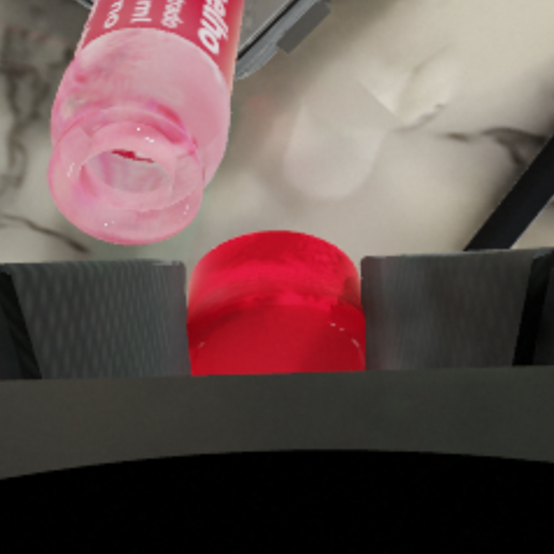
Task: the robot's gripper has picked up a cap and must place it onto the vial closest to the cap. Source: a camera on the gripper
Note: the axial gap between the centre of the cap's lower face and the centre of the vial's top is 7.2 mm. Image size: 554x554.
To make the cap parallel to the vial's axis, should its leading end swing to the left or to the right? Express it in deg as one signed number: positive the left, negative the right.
-6

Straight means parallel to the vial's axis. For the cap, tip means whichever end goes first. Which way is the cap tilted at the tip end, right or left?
Left

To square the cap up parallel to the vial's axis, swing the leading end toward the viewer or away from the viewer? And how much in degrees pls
4 deg away

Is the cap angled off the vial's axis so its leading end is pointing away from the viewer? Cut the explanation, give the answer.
no

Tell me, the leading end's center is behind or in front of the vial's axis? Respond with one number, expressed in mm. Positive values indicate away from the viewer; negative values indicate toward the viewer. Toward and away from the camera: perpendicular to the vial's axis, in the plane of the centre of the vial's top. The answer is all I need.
2.3

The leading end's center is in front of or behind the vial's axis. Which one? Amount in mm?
2.3 mm behind

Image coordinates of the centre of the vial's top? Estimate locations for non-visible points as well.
[123, 190]

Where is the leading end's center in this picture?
[274, 286]

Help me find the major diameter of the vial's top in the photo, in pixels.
158

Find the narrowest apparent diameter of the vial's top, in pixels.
119

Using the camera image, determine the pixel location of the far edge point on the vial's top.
[117, 248]

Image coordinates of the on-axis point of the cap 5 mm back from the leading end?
[276, 330]

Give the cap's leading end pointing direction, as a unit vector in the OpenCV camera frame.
[0.01, -0.61, 0.79]

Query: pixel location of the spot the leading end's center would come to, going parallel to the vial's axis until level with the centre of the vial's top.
[277, 233]

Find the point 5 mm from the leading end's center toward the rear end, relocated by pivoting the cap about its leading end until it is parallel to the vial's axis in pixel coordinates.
[271, 326]
